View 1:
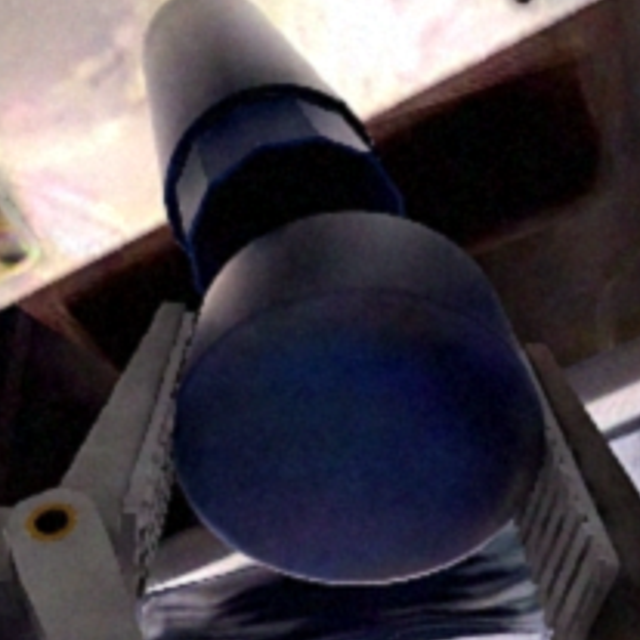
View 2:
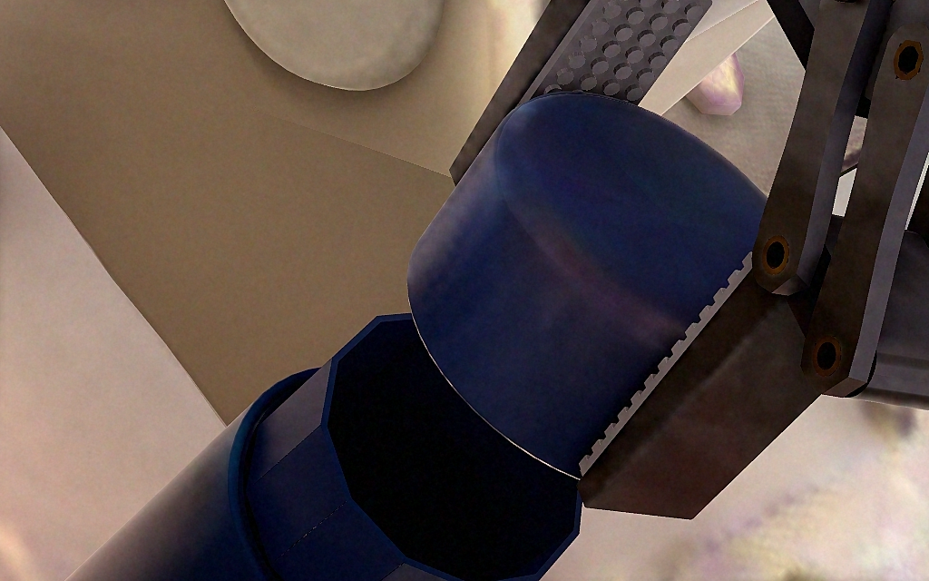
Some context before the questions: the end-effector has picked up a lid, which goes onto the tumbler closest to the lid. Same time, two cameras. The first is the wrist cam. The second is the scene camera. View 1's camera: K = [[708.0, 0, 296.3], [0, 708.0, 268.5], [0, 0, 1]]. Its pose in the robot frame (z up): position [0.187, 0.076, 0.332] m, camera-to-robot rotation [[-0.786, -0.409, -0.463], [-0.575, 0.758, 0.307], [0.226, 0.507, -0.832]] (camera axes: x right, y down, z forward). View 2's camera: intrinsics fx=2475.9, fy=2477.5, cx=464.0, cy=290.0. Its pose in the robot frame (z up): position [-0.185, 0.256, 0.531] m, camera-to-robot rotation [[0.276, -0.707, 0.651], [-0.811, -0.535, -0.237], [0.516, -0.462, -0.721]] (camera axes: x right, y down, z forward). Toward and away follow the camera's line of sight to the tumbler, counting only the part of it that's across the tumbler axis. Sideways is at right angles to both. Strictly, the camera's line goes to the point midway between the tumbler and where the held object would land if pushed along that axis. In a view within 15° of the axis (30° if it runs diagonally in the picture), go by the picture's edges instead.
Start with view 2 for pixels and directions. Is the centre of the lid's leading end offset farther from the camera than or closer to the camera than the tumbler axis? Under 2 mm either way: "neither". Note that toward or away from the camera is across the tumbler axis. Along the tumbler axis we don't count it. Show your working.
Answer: View 2: leading end at (567, 350), tumbler at (457, 446)
View 1: leading end at (349, 351), tumbler at (299, 242)
Let g be the gap along the axis, d the offset away from view 2's camera, and s the offset downward in view 2
s ≈ -0.9 mm
In view 2 it looks 26.0 mm out along the axis: 0.66 g + 0.75 d = 26.0
In view 1 it looks 25.8 mm out along the axis: 0.53 g - 0.84 d - 0.11 s = 25.8
Solving: g = 43.2 mm, d = -3.3 mm
=> closer

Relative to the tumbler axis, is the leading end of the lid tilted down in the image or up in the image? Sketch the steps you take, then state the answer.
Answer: Leading end at (567, 350)
30 mm back along its center line: (657, 235)
If it were straight, that would be at (664, 272)
The difference has a component of 32.9 px up in the image
At about 5.86 px/mm, that's 32.9 / 5.86 = 5.6 mm
Its tail end leans asin(5.6 / 30) = 11° that way, so its leading end points down in the image
=> down

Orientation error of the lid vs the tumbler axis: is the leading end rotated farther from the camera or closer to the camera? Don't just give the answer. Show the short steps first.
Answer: If it were straight, the lid would be seen about 45° from end-on
It's seen about 57° from end-on
Its tail end leans 57 - 45 = 12° farther from the camera, so its leading end points closer to the camera
=> closer

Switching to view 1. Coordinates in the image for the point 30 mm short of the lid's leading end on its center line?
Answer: (355, 446)

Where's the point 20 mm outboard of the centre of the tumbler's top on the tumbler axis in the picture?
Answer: (318, 282)

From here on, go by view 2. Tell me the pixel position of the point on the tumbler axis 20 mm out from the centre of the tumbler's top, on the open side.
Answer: (512, 401)

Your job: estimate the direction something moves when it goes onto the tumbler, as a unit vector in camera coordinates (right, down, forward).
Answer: [-0.52, 0.46, 0.72]

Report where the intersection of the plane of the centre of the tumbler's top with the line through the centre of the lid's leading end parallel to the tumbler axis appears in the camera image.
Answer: (444, 451)

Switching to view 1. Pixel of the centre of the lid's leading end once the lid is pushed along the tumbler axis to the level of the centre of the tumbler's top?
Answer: (302, 253)

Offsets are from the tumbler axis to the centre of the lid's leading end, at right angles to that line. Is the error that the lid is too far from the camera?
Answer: Yes
